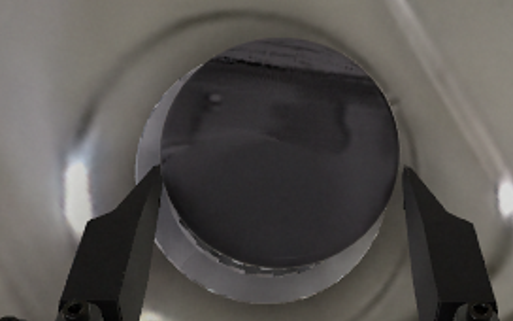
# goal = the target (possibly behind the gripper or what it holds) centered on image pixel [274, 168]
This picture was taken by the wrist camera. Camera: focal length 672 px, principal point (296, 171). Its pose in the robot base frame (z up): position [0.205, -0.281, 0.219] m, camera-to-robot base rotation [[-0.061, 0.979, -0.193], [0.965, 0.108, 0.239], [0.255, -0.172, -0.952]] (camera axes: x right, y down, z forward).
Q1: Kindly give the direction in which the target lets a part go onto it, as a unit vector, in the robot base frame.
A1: [0.00, 0.00, -1.00]
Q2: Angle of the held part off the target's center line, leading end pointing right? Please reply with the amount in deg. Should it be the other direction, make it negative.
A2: 13.8
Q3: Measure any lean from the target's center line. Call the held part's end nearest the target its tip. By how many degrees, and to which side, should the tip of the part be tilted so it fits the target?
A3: 13.8° to the left
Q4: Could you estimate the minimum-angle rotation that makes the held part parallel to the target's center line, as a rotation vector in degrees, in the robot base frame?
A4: [-14, 8, 0]
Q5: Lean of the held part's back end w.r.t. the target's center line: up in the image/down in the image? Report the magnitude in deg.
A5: 8.7° up
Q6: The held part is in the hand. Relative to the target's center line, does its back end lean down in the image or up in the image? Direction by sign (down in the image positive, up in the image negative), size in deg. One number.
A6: -8.7
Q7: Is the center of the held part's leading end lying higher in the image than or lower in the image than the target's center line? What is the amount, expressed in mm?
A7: 3.6 mm higher
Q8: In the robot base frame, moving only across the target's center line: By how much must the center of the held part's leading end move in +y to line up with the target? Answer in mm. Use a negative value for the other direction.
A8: 0.7
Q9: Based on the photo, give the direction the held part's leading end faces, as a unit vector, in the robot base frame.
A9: [0.14, 0.25, -0.96]
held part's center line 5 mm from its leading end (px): (280, 143)
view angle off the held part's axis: 20.8°
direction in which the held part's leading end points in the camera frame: [-0.01, 0.32, 0.95]
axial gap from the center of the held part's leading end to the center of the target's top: 10.9 mm
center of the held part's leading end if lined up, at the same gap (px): (282, 162)
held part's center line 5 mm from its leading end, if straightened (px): (284, 146)
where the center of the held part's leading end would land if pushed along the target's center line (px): (272, 156)
